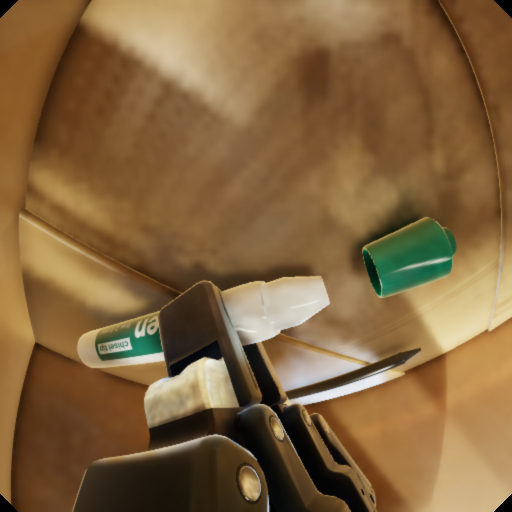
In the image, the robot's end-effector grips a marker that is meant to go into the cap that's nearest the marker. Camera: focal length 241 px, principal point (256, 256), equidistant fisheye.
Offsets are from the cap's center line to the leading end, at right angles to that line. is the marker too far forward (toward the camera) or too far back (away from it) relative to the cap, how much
too far forward, 3.0 mm
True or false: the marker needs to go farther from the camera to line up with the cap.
True
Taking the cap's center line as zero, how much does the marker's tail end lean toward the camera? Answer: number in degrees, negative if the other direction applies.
0
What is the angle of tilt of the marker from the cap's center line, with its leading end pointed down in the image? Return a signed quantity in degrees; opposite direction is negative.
0
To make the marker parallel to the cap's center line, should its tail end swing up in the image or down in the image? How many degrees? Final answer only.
0°
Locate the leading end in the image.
(325, 289)
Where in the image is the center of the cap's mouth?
(372, 272)
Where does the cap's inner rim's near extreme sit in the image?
(376, 270)
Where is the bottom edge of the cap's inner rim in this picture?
(379, 296)
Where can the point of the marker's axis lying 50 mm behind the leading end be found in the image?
(179, 332)
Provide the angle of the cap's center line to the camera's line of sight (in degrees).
79°
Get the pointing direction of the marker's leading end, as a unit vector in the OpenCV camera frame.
[0.91, -0.33, -0.24]
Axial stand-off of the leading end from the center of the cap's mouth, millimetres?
14.7 mm
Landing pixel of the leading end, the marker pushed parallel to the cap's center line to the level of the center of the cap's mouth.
(374, 272)
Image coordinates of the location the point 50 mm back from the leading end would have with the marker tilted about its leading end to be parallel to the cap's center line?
(179, 332)
